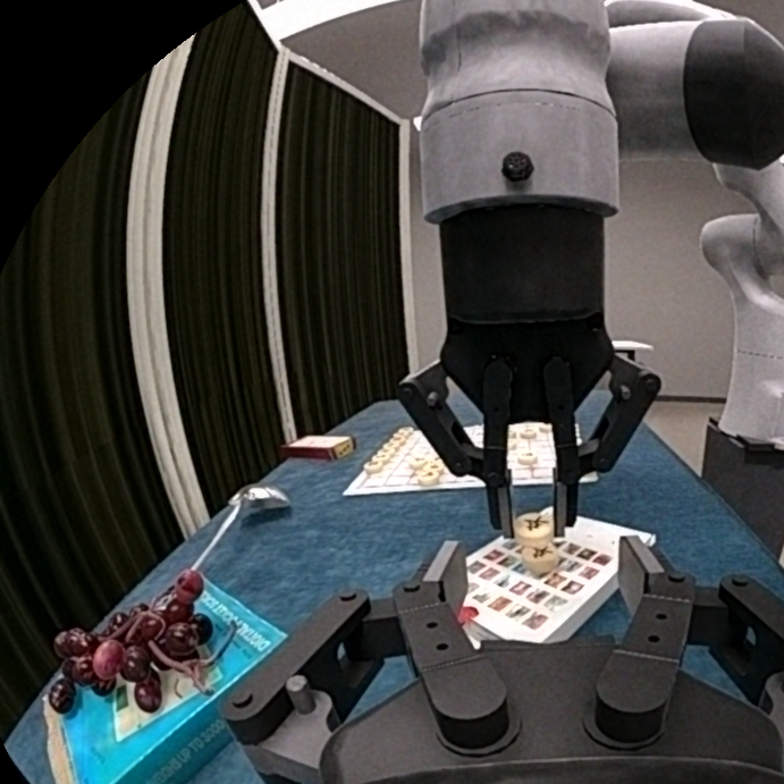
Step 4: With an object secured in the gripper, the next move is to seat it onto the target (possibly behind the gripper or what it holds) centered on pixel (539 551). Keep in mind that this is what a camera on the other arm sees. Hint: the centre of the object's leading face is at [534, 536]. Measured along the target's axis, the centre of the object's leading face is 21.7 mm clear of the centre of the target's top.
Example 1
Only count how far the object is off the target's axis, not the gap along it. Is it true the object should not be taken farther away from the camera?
No
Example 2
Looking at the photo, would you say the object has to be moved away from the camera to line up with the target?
Yes
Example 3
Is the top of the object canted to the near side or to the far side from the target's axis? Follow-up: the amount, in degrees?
4.9° to the near side
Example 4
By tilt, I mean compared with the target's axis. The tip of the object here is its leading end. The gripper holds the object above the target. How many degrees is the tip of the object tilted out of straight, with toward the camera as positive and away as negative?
-4.9°
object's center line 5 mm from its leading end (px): [534, 530]
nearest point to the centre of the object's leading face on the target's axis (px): [539, 523]
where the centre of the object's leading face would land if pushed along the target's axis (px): [535, 565]
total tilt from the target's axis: 4.9°
